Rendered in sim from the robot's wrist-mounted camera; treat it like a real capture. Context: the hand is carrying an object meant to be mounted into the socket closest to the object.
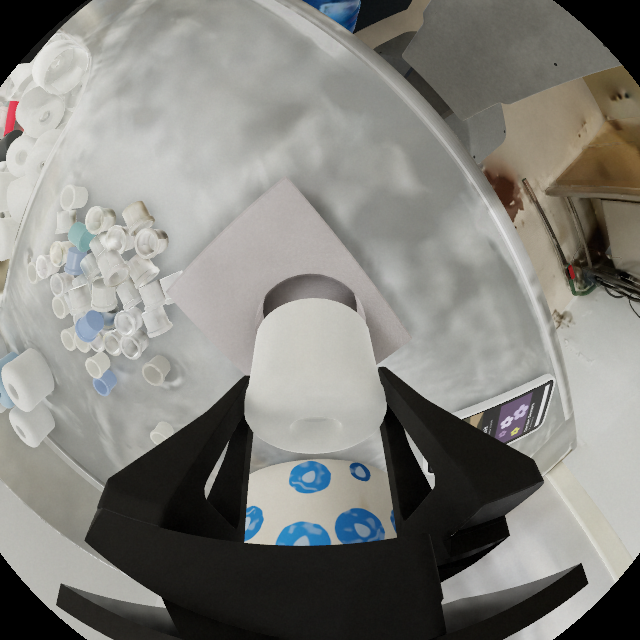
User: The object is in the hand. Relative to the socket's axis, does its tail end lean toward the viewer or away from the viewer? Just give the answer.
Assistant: Away

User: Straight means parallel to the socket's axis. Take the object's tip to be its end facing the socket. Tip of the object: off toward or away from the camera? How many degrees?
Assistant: Toward, 18°

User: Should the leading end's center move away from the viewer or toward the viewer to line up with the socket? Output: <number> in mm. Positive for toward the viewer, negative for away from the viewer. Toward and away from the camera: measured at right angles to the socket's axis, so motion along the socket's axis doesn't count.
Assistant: 5

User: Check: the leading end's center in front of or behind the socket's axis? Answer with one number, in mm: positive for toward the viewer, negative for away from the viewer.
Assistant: -5
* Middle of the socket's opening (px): (310, 329)
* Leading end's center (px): (313, 345)
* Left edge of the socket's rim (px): (255, 331)
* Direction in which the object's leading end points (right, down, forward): [-0.04, -0.63, 0.78]
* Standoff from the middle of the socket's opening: 10 mm
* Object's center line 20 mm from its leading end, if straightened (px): (314, 365)
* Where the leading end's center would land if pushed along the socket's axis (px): (312, 337)
